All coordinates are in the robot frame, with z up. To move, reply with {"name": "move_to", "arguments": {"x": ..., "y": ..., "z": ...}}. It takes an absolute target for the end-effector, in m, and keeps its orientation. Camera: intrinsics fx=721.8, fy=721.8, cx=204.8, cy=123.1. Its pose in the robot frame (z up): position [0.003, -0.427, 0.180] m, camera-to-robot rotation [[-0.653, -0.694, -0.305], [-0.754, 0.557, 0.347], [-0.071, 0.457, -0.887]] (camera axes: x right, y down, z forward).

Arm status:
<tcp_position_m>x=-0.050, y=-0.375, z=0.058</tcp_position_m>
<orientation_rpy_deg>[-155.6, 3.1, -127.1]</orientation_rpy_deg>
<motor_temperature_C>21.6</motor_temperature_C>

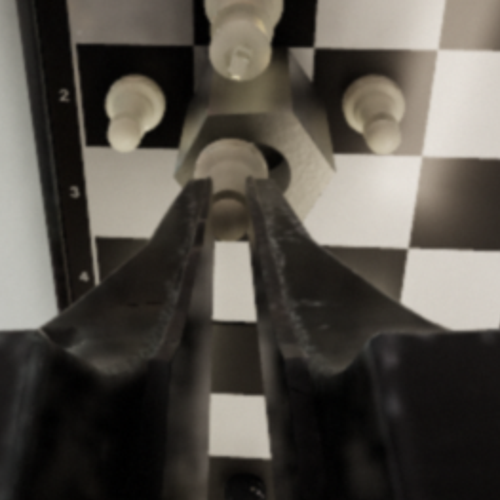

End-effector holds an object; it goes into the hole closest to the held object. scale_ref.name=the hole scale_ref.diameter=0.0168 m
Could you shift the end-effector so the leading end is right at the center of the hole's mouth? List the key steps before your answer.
Now at x=-0.050, y=-0.375, z=0.058
Move by x=-0.005, y=-0.002, z=-0.003
x: -0.050 - 0.005 = -0.055
y: -0.375 - 0.002 = -0.377
z: 0.058 - 0.003 = 0.055
Answer: {"name": "move_to", "arguments": {"x": -0.055, "y": -0.377, "z": 0.055}}
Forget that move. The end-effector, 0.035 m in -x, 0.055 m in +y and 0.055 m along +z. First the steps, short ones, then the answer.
Now at x=-0.050, y=-0.375, z=0.058
Move by x=-0.035, y=0.055, z=0.055
x: -0.050 - 0.035 = -0.085
y: -0.375 + 0.055 = -0.320
z: 0.058 + 0.055 = 0.113
Answer: {"name": "move_to", "arguments": {"x": -0.085, "y": -0.320, "z": 0.113}}
